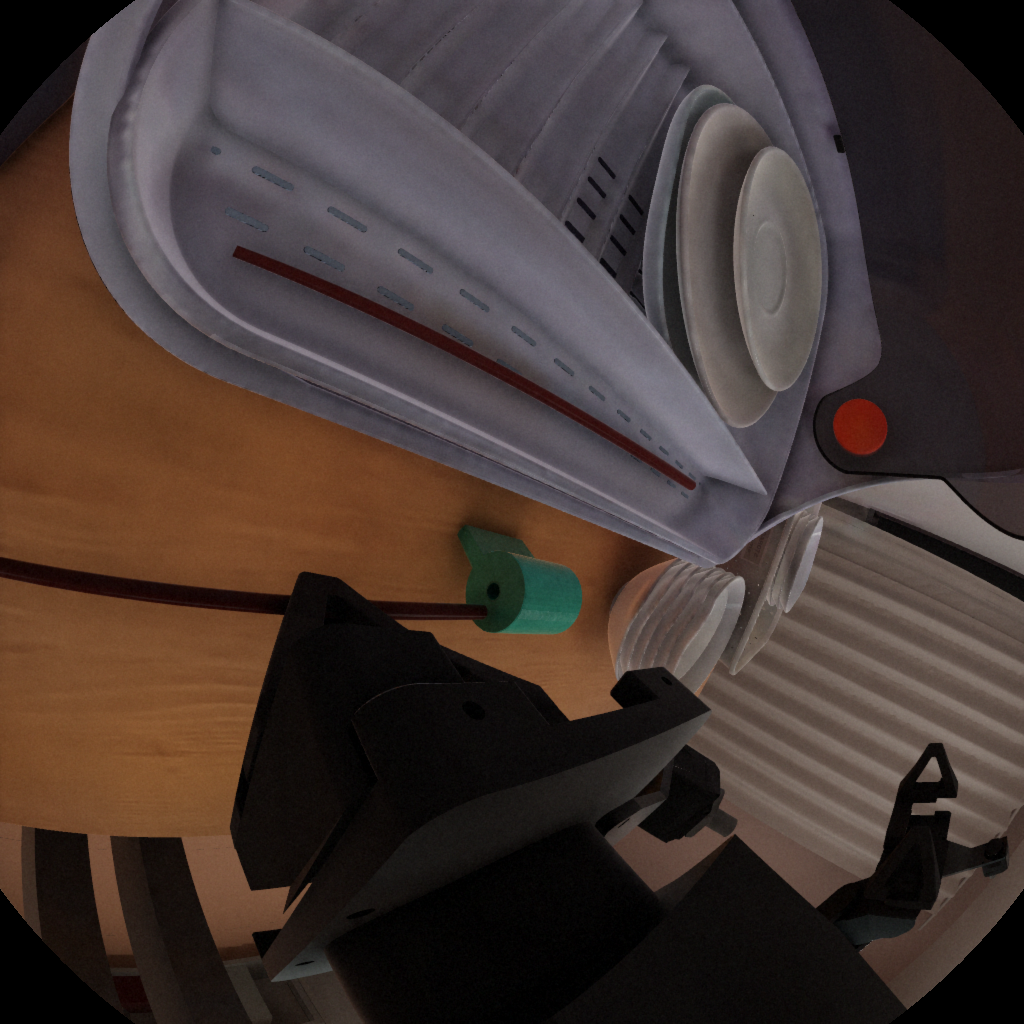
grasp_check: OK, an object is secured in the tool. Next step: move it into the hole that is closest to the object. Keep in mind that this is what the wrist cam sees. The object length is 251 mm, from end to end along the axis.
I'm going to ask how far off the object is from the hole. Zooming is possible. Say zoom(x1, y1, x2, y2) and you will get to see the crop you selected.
zoom(420, 570, 530, 680)
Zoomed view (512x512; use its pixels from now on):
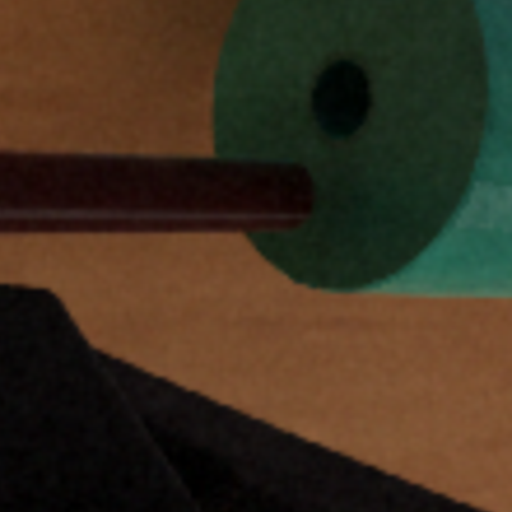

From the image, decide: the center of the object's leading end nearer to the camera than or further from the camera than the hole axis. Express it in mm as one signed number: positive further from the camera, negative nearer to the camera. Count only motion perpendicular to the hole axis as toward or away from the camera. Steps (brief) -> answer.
Leading end at [287, 194], hole at [341, 99]
Gap along the axis ≈ 4.3 mm
Pushed straight in, it lands at [321, 197]
Its miss has a component of 9.2 px further from the camera
Scale that way ≈ 7.85 px/mm
Offset = 9.2 / 7.85 = 1.2 mm
Answer: 1.2

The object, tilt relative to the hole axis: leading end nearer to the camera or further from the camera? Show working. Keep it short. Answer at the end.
Leading end at [287, 194]
30 mm back along its center line: [36, 192]
If it were straight, that would be at [20, 168]
The difference has a component of 17.1 px nearer to the camera
At about 7.63 px/mm, that's 17.1 / 7.63 = 2.2 mm
Its back end leans asin(2.2 / 30) = 4° that way, so its leading end points further from the camera
Answer: further

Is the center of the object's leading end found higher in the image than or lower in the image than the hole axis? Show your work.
Leading end at [287, 194], hole at [341, 99]
Gap along the axis ≈ 4.3 mm
Pushed straight in, it lands at [321, 197]
Its miss has a component of 100.3 px toward the bottom of the picture
Scale that way ≈ 10.92 px/mm
Offset = 100.3 / 10.92 = 9.2 mm
Answer: lower

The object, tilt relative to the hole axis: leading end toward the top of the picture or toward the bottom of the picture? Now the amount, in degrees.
3° up

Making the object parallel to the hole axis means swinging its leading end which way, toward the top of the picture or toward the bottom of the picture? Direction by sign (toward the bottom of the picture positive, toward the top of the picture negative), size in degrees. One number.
3
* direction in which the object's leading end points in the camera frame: [0.61, 0.17, 0.77]
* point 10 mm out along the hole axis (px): [261, 88]
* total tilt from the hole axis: 5°
